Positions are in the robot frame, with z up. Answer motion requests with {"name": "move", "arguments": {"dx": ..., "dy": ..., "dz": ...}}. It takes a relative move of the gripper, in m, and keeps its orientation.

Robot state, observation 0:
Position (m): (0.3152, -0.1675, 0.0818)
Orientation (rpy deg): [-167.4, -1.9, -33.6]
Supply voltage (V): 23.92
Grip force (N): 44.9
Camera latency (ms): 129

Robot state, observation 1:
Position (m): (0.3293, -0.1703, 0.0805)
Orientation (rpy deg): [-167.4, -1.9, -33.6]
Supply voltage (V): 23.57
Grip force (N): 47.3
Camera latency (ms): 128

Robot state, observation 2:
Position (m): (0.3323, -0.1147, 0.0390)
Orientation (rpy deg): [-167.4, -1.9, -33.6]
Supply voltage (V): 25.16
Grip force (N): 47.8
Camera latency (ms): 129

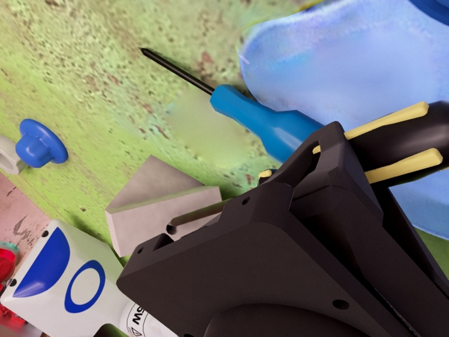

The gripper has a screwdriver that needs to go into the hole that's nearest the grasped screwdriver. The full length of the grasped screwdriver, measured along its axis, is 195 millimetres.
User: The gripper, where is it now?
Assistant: (0.3323, -0.1147, 0.0390)
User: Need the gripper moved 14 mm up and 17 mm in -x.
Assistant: {"name": "move", "arguments": {"dx": -0.0170, "dy": 0.0000, "dz": 0.0140}}
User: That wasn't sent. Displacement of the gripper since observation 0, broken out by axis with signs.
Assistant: (0.0171, 0.0528, -0.0428)
